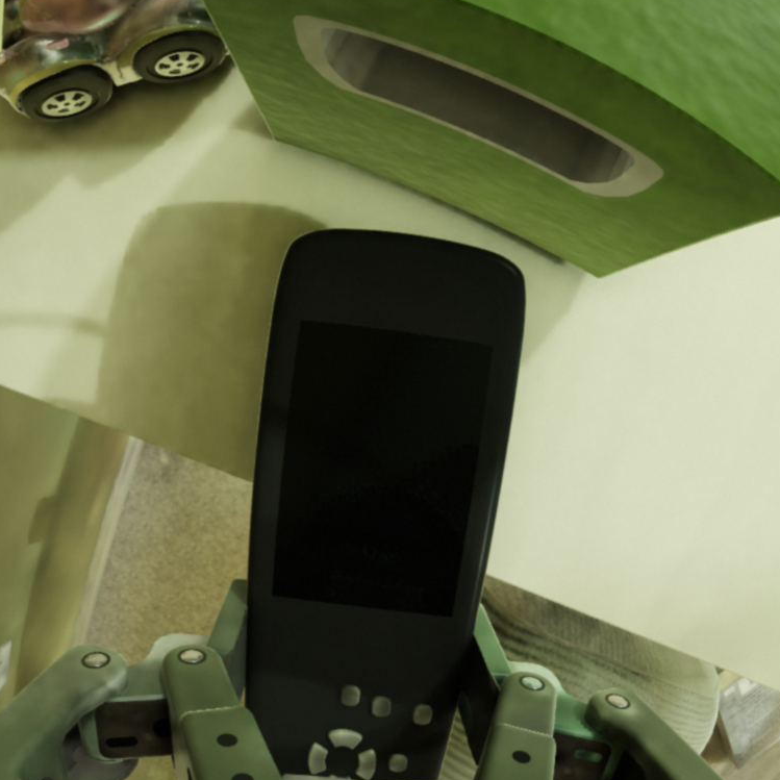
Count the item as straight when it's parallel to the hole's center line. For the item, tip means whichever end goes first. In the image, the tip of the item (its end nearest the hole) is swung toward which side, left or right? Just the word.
left

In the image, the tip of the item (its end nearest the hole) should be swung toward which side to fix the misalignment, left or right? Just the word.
right

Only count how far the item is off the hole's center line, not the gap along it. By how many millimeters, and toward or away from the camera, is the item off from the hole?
29.2 mm away from the camera.
